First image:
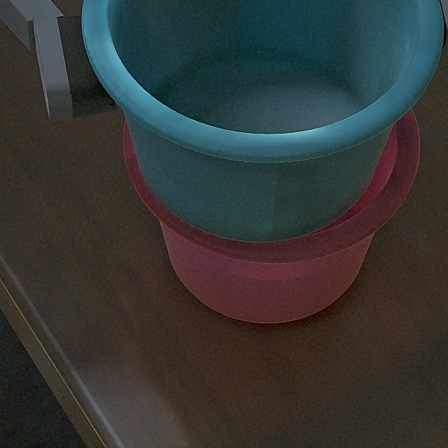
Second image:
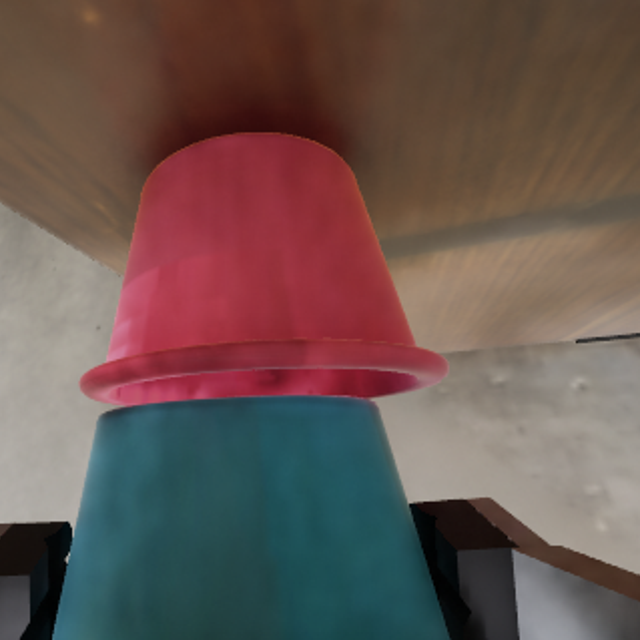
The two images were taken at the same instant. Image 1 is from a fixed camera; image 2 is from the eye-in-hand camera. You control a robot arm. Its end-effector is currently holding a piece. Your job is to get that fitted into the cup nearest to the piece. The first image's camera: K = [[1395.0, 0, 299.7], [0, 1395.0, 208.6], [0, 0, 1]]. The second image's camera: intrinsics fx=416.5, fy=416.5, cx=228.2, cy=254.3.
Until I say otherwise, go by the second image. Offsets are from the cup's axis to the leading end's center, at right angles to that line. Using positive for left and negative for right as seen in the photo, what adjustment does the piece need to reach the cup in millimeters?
-4.9 mm

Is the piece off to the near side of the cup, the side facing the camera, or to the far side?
far

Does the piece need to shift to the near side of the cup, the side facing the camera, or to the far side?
near

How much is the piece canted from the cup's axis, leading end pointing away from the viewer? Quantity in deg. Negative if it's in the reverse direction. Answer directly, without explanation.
0

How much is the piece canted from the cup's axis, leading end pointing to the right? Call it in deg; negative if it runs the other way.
0

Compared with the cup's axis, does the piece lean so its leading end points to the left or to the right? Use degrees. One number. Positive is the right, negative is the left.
0
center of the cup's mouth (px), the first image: [272, 132]
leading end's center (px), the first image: [257, 143]
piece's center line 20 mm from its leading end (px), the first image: [260, 89]
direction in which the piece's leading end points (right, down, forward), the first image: [-0.06, 0.57, 0.82]
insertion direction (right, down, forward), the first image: [-0.05, 0.57, 0.82]
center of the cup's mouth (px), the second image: [260, 394]
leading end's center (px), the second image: [237, 409]
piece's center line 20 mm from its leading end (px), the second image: [242, 520]
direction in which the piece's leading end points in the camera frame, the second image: [-0.04, -0.91, 0.41]
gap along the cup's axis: 2.4 mm
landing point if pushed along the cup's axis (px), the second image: [237, 397]
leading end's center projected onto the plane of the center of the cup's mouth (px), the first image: [257, 149]
